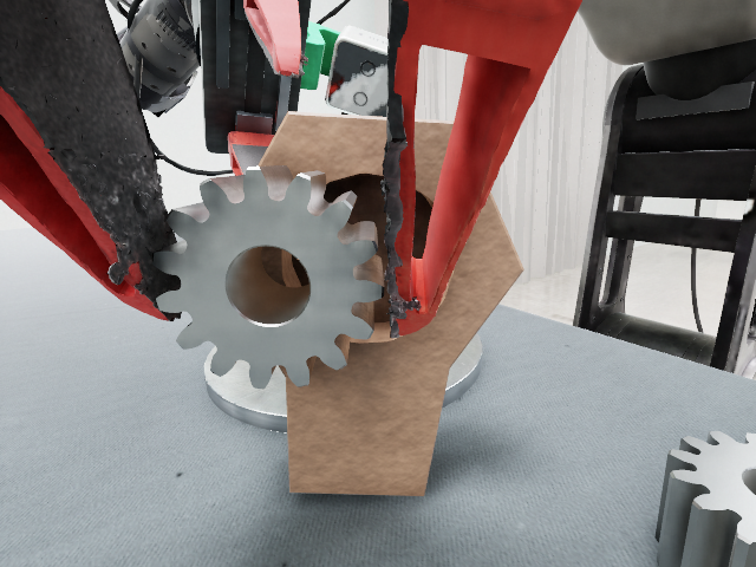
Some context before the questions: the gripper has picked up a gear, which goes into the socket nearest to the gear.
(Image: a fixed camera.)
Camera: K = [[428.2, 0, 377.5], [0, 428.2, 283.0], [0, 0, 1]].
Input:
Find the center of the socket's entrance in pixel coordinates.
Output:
(368, 263)
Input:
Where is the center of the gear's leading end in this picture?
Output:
(292, 257)
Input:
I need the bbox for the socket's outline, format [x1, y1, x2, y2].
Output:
[281, 175, 453, 343]
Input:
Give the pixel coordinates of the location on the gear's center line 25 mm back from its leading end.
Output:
(268, 286)
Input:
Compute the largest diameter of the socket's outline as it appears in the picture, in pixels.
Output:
173 px
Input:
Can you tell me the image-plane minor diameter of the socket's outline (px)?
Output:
168 px
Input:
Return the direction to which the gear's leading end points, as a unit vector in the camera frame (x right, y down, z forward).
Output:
[-0.01, -0.27, 0.96]
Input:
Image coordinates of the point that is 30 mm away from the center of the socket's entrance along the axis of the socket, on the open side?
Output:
(367, 299)
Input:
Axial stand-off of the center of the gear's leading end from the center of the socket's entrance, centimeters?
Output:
Can't tell exactly when looking along the axis: roughly 0.00 to 1.20 cm. A side view would settle it.
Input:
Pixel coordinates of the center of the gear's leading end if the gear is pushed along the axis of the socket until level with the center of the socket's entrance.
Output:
(295, 254)
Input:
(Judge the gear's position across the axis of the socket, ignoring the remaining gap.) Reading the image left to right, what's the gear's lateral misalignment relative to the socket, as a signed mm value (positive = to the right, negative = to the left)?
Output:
-18.0 mm
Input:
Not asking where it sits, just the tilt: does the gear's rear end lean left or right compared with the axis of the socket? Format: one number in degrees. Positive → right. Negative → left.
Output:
0
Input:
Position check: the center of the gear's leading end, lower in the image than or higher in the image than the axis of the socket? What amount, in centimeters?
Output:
Higher, 0.22 cm
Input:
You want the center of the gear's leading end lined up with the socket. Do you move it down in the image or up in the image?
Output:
Down
